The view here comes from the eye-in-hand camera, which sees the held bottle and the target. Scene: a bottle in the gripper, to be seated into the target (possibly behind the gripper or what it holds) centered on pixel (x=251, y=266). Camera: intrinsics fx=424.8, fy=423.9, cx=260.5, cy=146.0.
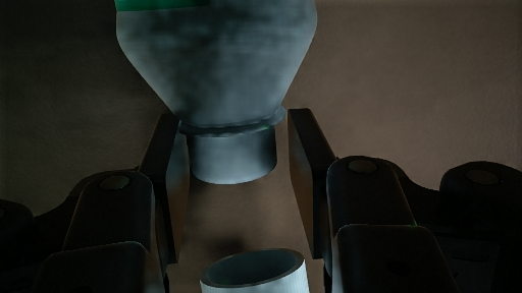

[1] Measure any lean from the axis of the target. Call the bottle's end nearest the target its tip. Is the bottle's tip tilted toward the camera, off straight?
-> No.
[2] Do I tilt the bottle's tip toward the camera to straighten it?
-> Yes.
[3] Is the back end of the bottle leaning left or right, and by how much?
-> Right, 3°
